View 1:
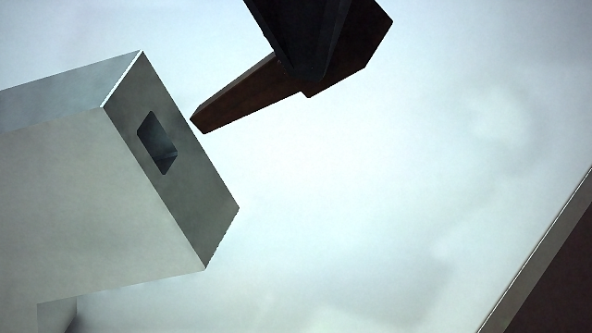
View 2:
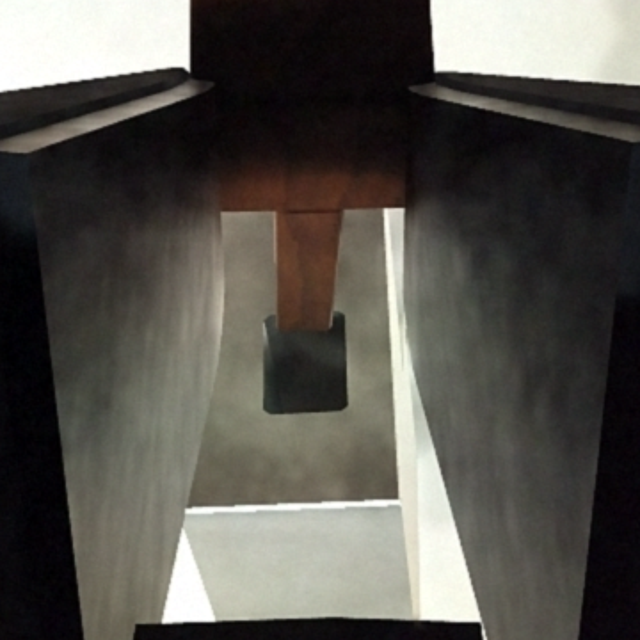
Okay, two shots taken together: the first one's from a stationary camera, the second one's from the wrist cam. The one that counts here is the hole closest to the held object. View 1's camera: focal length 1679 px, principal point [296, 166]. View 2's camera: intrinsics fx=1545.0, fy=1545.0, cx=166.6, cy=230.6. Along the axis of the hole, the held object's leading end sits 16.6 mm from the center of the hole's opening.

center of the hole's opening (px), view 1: [157, 143]
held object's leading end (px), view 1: [200, 120]
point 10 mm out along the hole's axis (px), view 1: [189, 135]
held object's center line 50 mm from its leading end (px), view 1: [334, 43]
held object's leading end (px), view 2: [303, 308]
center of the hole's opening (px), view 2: [304, 361]
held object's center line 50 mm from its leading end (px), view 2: [308, 100]
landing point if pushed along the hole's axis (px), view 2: [317, 388]
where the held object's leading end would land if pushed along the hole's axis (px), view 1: [147, 134]

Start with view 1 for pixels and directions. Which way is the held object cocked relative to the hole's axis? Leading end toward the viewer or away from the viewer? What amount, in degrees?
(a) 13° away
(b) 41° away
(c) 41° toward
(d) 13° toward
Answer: a

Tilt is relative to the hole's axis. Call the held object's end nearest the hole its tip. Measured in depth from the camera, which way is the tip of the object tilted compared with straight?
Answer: Away from the camera

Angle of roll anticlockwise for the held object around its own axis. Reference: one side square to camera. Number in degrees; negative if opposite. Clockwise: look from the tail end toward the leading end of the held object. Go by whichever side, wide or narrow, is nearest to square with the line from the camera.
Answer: +18

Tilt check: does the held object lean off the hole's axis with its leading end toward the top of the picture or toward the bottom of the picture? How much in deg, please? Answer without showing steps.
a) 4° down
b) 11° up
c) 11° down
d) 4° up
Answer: c

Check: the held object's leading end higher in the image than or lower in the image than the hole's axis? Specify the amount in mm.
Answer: higher, 3 mm

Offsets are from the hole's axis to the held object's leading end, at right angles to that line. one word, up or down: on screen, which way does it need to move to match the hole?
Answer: down

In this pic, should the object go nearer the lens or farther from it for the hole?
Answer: Farther

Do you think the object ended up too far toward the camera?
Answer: Yes

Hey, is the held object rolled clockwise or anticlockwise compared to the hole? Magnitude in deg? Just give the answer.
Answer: 0°

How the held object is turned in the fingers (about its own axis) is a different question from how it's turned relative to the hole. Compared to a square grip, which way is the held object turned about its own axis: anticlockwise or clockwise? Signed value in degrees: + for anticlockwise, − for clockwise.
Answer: 0

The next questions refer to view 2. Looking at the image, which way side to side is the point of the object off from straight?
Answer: Left

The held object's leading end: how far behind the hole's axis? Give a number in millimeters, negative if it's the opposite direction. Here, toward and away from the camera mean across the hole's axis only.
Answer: -4

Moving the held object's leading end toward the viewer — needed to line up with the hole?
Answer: no

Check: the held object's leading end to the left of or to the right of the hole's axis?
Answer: right

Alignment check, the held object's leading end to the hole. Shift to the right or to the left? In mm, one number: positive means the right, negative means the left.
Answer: -1
